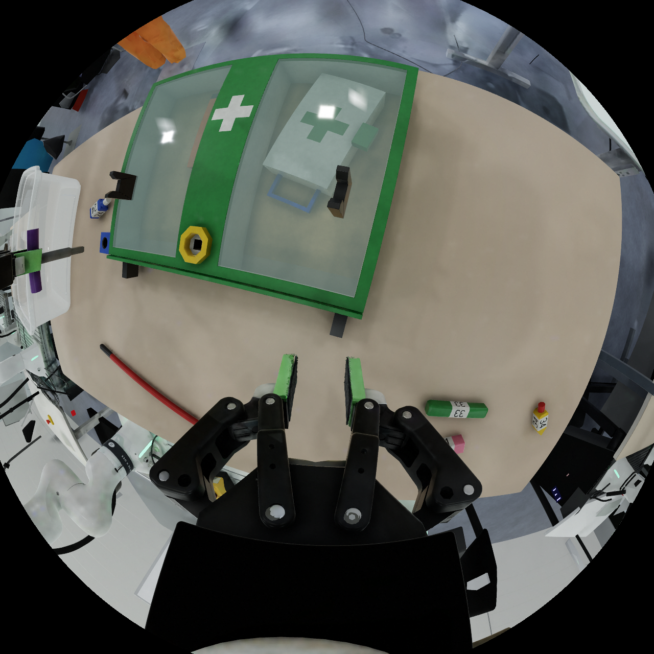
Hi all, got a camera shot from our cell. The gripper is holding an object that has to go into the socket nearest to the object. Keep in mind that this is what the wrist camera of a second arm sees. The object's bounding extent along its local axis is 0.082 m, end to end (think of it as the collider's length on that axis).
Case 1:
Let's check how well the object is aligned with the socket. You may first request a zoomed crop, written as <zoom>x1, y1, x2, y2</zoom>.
<zoom>40, 190, 140, 290</zoom>
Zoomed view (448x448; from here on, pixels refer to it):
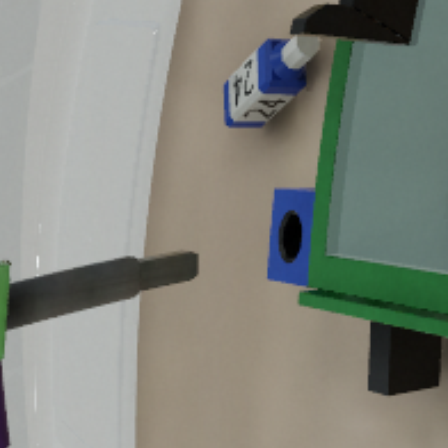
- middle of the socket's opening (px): (289, 236)
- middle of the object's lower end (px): (194, 263)
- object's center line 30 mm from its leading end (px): (107, 282)
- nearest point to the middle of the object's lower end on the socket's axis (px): (196, 244)

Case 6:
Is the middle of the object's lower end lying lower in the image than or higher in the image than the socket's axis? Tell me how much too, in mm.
lower, 5.2 mm

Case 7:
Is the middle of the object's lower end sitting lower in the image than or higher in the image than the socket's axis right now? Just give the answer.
lower
